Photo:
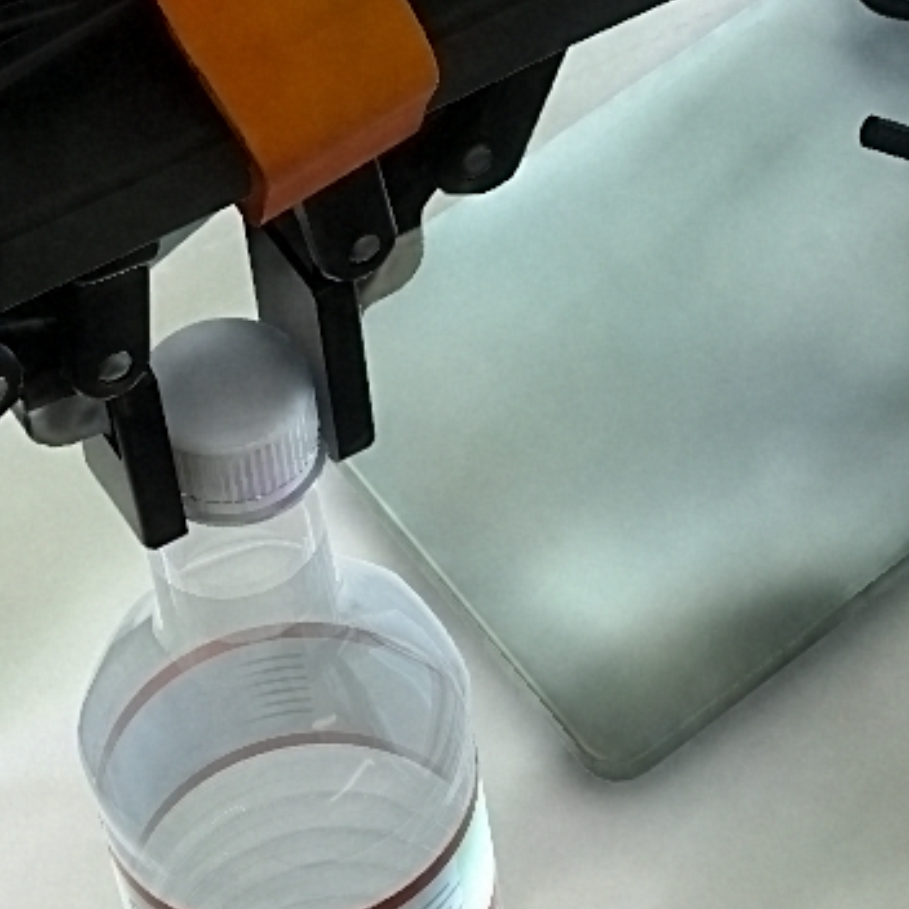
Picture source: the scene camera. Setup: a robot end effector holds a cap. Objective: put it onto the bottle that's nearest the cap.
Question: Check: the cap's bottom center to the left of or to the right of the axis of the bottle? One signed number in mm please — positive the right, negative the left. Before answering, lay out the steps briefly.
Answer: Bottom at x=234, y=454, bottle at x=233, y=527
Gap along the axis ≈ 15.5 mm
Pushed straight on, it lands at x=249, y=523
Its miss has a component of 16.3 px to the right
Scale that way ≈ 6.84 px/mm
Offset = 16.3 / 6.84 = 2.4 mm
Answer: 2.4
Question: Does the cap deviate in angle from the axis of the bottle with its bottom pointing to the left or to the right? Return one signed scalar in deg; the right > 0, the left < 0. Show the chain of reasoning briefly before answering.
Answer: Bottom at x=234, y=454
10 mm back along its center line: x=226, y=410
If it were straight, that would be at x=224, y=409
The difference has a component of 2.0 px to the right
At about 7.04 px/mm, that's 2.0 / 7.04 = 0.3 mm
Its upper end leans asin(0.3 / 10) = 2° that way, so its bottom points to the left
Answer: -2
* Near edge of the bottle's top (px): x=245, y=584
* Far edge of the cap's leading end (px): x=219, y=384
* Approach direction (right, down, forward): [0.13, 0.63, 0.77]
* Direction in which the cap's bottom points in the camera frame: [0.10, 0.62, 0.78]
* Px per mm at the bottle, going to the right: 6.8
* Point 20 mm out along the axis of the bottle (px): x=213, y=438
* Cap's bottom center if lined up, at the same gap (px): x=218, y=458
